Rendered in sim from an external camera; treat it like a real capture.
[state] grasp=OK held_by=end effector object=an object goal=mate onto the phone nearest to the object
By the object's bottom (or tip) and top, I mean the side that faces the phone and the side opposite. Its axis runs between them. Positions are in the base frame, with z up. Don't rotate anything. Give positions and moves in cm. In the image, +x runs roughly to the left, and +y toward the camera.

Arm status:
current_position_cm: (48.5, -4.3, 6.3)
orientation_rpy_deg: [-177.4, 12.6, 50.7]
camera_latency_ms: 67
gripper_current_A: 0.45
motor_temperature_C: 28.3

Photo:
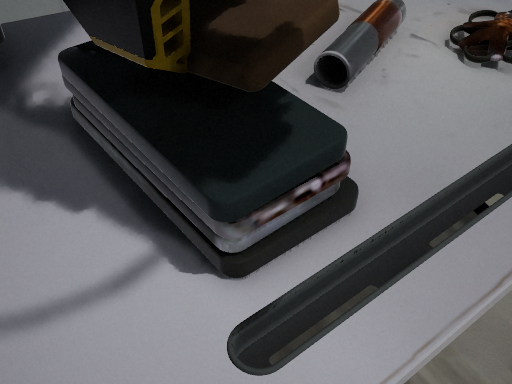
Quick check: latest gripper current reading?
0.45 A

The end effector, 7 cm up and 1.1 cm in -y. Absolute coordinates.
(48.5, -5.4, 13.3)

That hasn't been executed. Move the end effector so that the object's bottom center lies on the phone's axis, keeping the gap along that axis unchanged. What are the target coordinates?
(50.2, -2.6, 6.3)
